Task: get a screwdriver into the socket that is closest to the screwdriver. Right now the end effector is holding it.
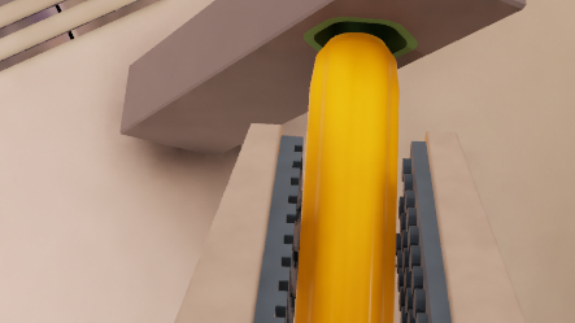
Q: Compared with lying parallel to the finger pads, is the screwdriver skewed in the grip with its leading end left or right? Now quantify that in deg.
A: 1° right

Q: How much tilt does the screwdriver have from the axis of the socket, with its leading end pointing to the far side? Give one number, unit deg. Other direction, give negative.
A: 4
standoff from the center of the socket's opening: 0.4 mm
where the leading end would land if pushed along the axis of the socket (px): (357, 41)
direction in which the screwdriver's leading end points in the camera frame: [0.05, -0.91, 0.42]
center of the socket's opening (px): (360, 41)
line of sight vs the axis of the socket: 66°
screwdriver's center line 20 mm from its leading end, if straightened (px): (350, 166)

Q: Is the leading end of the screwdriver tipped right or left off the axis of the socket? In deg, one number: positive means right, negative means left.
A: 0
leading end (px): (356, 43)
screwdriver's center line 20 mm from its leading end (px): (350, 163)
